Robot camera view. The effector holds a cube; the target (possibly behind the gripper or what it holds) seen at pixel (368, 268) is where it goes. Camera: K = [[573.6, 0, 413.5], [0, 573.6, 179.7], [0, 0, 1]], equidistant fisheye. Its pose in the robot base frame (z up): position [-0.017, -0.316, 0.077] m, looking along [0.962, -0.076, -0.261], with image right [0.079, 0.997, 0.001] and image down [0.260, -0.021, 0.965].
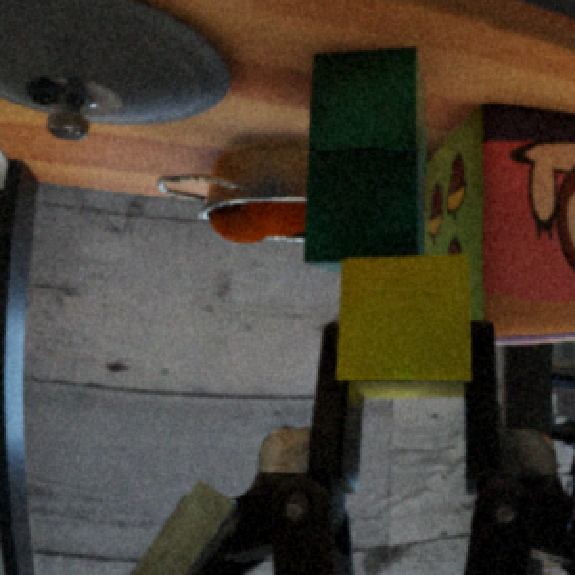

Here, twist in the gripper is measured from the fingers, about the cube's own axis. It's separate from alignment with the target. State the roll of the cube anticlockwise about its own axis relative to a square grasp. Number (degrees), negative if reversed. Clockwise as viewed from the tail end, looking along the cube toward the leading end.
2
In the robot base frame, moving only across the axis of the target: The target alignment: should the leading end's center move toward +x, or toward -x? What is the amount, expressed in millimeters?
Hard to tell from this view: somewhere between 10.0 mm +x and 22.0 mm +x. A closer look or another angle would help.
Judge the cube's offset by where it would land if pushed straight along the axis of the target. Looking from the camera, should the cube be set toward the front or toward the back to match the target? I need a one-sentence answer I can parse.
It should be set toward the back.
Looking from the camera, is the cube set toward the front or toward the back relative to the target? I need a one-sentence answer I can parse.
It is set toward the front.
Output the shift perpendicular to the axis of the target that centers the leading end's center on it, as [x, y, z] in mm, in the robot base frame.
[13.3, -12.9, 0.0]
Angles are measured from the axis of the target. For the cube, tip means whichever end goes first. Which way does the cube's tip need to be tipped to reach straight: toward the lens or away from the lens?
Toward the lens, by 13°.
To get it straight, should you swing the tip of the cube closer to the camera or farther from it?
closer
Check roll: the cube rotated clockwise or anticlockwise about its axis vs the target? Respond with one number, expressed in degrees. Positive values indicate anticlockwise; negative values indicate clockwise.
2
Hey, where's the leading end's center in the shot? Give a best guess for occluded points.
[411, 277]
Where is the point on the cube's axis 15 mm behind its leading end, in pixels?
[410, 335]
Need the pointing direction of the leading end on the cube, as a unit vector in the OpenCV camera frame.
[0.00, -0.88, 0.48]
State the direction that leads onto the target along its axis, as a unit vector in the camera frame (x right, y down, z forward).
[0.00, -0.97, 0.26]
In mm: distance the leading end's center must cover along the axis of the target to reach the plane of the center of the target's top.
3.8 mm
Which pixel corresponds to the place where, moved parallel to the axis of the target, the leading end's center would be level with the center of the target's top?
[411, 261]
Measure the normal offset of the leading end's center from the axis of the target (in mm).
18.5
